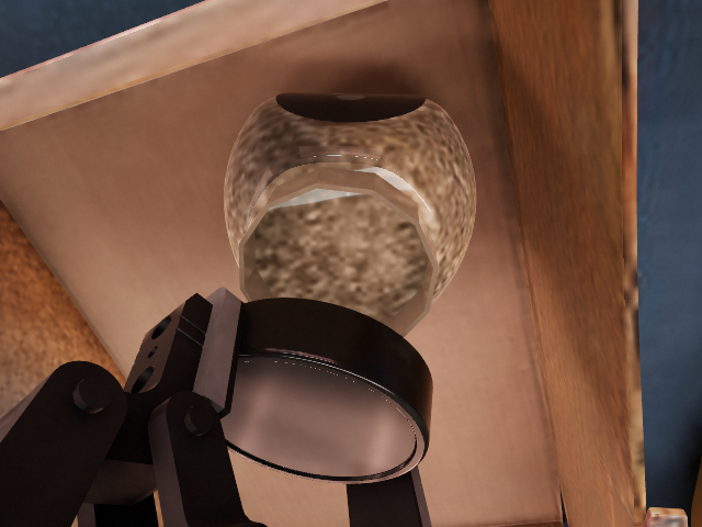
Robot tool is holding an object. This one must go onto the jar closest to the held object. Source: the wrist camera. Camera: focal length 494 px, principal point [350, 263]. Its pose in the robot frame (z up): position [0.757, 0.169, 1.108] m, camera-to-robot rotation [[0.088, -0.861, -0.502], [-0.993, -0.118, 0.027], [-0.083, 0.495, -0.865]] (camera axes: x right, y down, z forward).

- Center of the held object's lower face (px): [316, 375]
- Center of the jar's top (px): [336, 279]
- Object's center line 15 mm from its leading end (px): [304, 423]
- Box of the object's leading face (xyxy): [205, 297, 432, 433]
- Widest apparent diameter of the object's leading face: 232 px
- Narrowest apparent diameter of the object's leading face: 127 px
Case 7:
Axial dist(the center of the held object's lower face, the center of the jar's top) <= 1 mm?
No
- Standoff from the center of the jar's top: 16.7 mm
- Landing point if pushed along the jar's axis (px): [324, 338]
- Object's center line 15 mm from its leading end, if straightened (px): [308, 415]
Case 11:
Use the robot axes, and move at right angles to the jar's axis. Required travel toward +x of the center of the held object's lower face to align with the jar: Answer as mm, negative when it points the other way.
22.3
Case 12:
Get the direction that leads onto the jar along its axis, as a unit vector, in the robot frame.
[0.00, 0.00, -1.00]
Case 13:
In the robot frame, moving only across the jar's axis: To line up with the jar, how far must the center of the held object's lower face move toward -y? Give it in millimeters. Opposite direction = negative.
2.1
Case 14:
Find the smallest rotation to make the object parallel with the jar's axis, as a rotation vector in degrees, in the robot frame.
[4, 15, 0]
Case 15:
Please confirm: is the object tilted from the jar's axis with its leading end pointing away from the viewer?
No
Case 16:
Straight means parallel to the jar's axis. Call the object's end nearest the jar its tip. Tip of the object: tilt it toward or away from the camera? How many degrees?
Away, 15.0°
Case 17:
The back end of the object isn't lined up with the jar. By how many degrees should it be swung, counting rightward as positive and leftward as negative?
+3.0°
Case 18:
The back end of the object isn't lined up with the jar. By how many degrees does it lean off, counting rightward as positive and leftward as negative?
-3.0°
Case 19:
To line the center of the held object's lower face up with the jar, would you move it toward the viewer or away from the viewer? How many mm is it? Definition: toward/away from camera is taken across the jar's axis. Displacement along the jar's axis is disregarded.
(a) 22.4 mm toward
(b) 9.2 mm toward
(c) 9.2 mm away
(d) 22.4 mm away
a
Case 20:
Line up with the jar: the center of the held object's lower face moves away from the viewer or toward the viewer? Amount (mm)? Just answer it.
Toward, 22.4 mm
